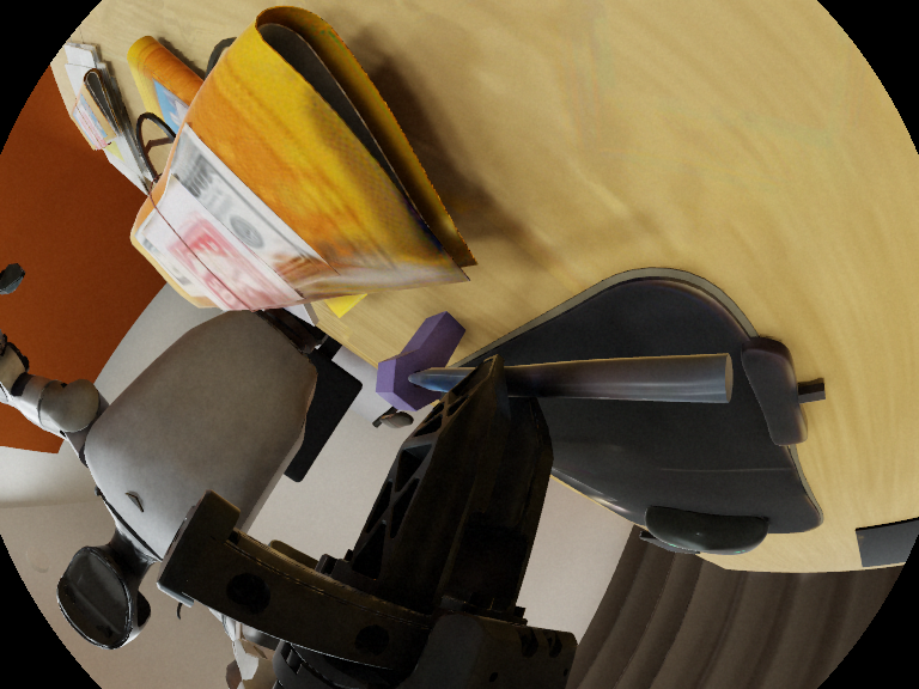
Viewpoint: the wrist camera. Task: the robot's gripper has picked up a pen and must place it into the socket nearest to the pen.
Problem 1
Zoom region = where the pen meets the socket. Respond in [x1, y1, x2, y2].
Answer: [360, 310, 480, 430]
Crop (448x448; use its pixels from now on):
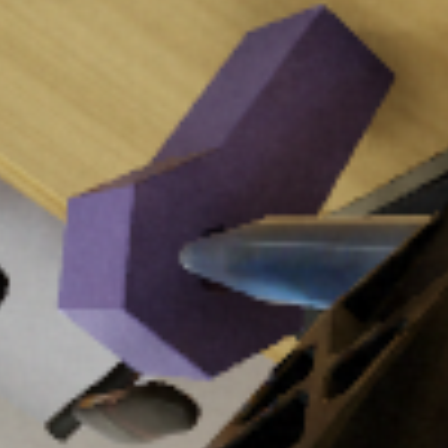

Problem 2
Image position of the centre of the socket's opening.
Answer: (221, 260)

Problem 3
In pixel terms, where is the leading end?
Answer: (193, 256)

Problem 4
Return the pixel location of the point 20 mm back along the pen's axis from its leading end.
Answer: (267, 258)

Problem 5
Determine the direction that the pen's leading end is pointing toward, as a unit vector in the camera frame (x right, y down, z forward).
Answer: [-0.55, 0.08, 0.83]

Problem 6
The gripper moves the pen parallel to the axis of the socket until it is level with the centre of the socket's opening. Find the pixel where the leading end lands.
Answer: (188, 257)

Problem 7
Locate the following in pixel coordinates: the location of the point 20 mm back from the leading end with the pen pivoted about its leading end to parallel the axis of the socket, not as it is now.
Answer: (271, 250)

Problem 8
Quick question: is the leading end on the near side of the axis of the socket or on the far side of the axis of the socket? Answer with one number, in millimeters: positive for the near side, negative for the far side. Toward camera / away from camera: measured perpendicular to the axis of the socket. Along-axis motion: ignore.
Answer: 5

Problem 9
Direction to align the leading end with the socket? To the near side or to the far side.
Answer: far side

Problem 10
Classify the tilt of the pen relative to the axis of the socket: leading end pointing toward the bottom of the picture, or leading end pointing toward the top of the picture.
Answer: up

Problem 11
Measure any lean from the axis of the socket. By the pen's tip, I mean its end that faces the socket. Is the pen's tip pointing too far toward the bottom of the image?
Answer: No

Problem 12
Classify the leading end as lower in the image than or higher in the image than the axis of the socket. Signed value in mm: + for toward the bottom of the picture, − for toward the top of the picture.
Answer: -1

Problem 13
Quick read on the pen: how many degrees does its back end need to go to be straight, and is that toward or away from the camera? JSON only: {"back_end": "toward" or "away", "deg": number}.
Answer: {"back_end": "away", "deg": 2}

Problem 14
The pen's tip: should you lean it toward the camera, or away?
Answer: toward

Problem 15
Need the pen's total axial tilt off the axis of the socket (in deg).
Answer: 3
